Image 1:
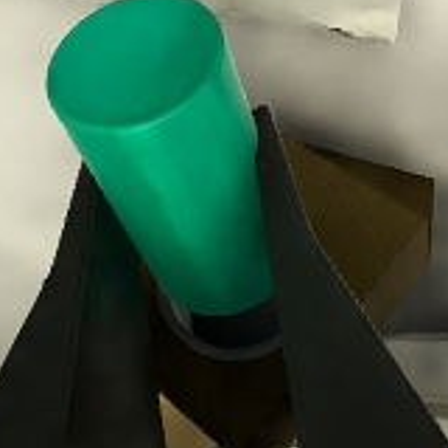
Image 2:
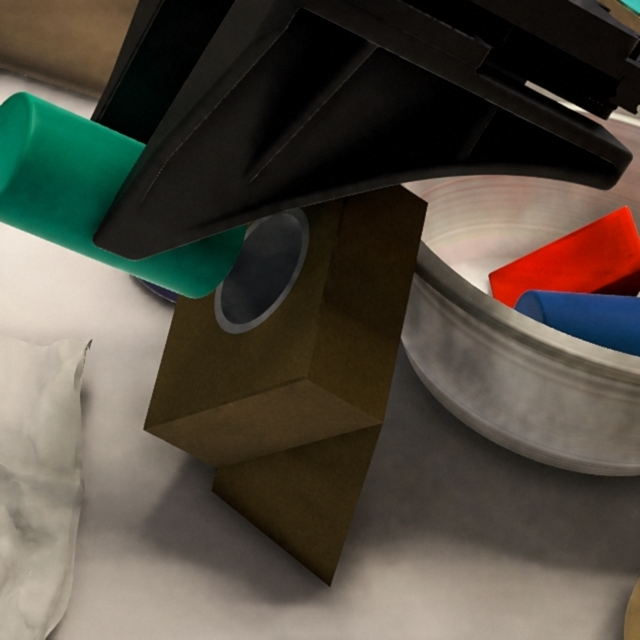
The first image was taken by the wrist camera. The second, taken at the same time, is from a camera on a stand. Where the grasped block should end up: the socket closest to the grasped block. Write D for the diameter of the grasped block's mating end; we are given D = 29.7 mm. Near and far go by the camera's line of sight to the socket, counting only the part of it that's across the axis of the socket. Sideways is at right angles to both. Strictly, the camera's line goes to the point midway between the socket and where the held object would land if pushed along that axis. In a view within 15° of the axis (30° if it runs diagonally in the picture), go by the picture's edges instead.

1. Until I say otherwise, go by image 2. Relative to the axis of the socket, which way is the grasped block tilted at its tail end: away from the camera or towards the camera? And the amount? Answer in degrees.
0°

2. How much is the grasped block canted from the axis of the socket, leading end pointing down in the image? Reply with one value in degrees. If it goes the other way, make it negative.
-7

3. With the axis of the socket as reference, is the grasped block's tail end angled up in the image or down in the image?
Down
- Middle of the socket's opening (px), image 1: [235, 279]
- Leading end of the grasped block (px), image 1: [222, 251]
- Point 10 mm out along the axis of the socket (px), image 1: [225, 261]
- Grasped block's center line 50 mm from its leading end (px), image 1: [148, 96]
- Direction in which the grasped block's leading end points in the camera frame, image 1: [0.34, 0.62, 0.70]
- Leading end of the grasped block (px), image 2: [214, 242]
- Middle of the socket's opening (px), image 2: [260, 268]
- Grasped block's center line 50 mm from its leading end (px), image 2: [35, 166]
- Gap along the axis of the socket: 14.6 mm
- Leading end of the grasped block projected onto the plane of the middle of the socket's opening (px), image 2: [259, 268]
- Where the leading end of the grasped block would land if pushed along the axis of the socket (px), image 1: [236, 278]

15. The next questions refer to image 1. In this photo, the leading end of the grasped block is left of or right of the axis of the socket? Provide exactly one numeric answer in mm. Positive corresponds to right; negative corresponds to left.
0.5
